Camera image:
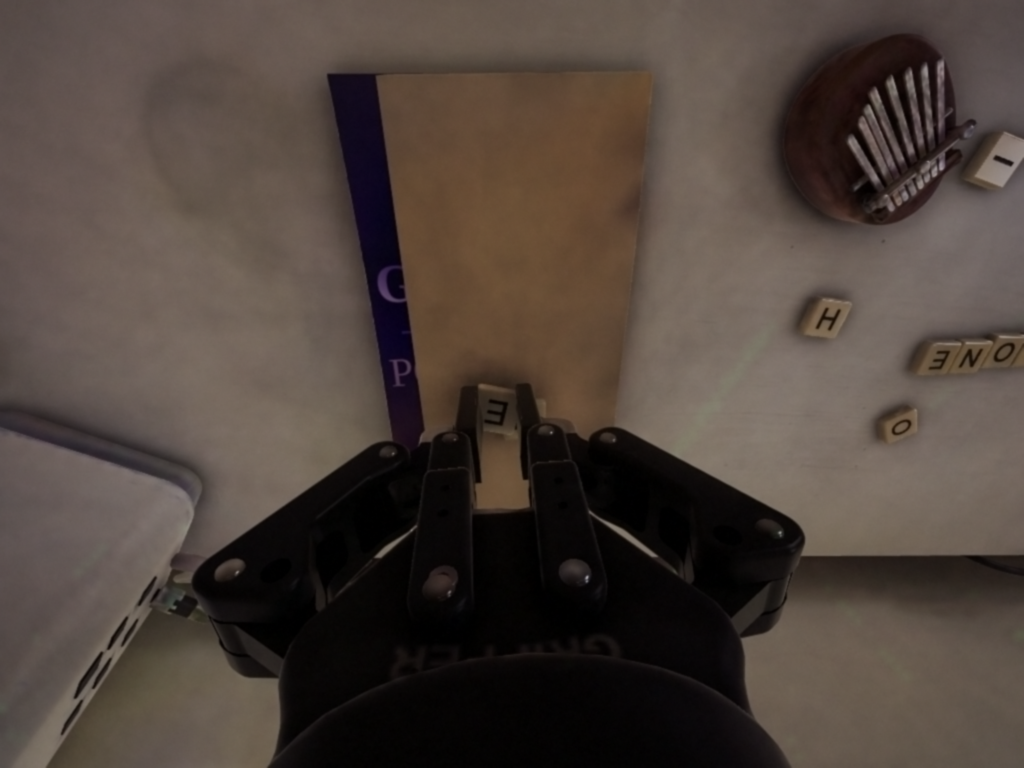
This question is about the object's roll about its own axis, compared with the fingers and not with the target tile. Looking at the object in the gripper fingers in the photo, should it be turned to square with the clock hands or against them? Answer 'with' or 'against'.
against

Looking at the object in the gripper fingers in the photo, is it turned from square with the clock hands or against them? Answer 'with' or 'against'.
with

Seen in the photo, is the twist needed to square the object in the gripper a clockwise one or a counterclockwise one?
It's a counterclockwise twist.

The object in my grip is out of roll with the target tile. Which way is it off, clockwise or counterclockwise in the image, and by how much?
Clockwise, by 15°.

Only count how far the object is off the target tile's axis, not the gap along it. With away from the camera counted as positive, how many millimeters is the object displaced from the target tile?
-13.4 mm

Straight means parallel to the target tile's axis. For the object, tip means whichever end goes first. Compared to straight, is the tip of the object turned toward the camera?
No

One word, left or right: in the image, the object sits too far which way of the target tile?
left

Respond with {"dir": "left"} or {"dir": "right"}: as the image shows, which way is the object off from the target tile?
{"dir": "left"}

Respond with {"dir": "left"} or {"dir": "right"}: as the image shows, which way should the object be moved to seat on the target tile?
{"dir": "right"}
